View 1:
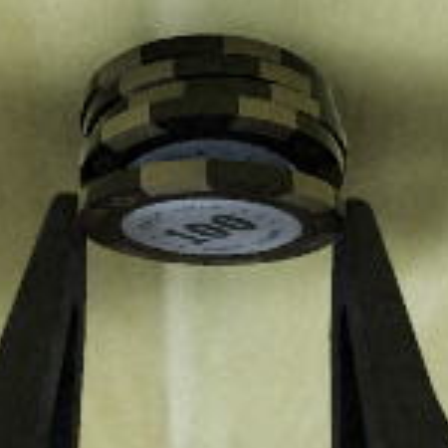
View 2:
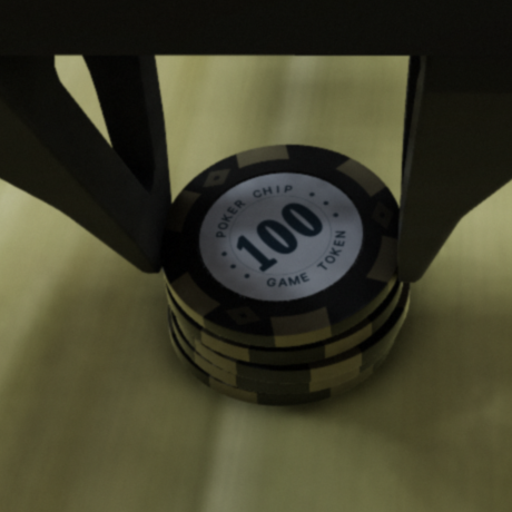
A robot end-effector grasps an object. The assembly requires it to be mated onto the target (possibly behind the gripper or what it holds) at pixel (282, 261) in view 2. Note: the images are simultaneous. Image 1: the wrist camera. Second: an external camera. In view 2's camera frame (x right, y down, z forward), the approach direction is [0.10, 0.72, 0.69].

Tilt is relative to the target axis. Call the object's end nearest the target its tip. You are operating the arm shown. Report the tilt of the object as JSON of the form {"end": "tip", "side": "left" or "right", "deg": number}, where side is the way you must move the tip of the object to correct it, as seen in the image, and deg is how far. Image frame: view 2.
{"end": "tip", "side": "left", "deg": 2}

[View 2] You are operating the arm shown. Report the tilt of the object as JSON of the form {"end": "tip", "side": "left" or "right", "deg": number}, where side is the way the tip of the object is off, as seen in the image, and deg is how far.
{"end": "tip", "side": "right", "deg": 2}

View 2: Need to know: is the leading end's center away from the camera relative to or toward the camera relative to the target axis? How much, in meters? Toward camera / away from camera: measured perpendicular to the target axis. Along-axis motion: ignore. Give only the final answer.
toward, 0.0002 m

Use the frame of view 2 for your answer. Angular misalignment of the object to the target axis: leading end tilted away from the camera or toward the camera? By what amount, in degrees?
away, 8°

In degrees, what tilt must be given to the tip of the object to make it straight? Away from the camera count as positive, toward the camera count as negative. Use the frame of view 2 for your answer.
-8°

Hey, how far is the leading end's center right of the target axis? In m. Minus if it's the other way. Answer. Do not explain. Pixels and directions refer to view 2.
0.0000

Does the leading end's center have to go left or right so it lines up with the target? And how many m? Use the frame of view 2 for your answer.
0.0000 m
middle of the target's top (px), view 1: (211, 187)
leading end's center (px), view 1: (211, 209)
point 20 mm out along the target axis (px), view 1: (211, 310)
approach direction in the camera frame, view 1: [0.01, -0.89, 0.45]
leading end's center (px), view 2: (281, 246)
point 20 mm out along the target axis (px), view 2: (276, 170)
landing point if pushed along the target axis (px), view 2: (282, 262)
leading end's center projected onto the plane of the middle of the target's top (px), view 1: (211, 187)

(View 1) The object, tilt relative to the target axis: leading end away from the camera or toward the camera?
toward

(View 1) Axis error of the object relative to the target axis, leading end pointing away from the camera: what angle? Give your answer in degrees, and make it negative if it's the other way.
-8
